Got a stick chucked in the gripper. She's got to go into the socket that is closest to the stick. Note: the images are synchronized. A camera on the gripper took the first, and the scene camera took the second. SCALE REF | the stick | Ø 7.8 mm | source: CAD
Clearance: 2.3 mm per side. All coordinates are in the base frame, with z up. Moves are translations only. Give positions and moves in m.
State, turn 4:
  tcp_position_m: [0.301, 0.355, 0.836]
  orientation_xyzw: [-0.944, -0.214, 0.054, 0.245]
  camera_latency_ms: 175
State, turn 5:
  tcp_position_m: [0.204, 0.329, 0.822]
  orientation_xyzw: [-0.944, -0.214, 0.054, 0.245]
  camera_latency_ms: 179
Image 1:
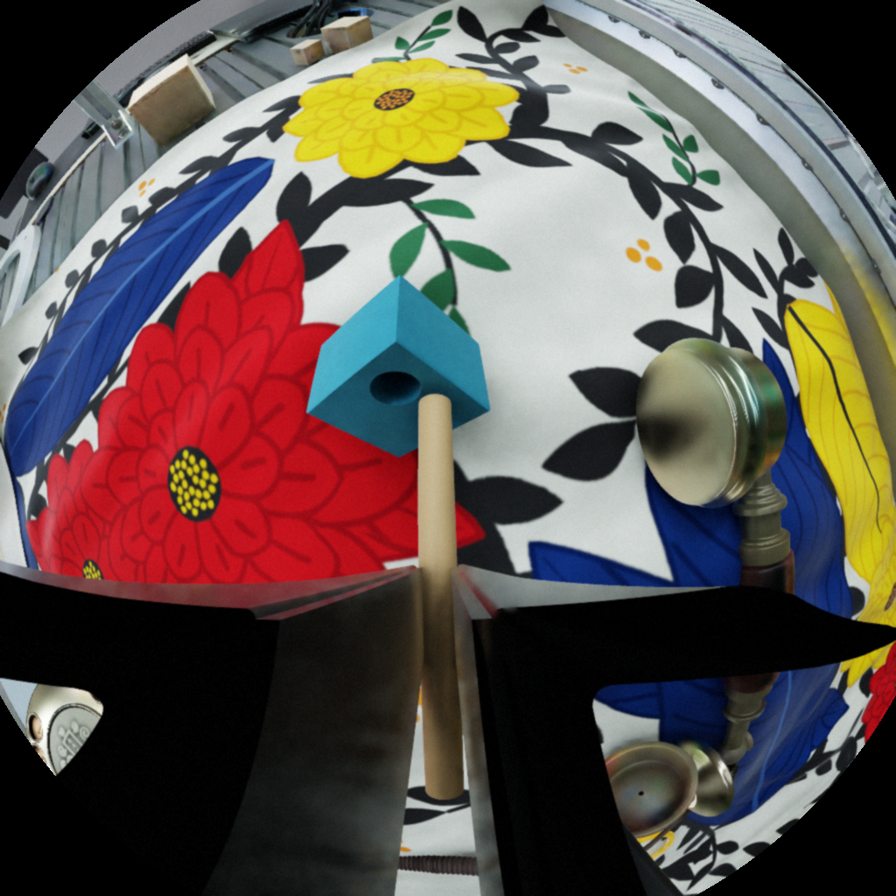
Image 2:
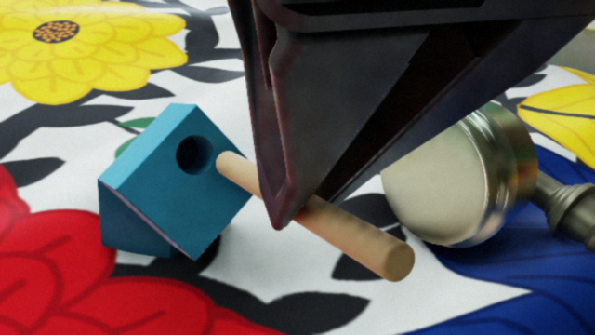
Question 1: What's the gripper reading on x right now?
0.204
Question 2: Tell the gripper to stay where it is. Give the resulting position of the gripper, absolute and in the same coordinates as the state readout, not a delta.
[0.204, 0.329, 0.822]
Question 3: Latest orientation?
[-0.944, -0.214, 0.054, 0.245]
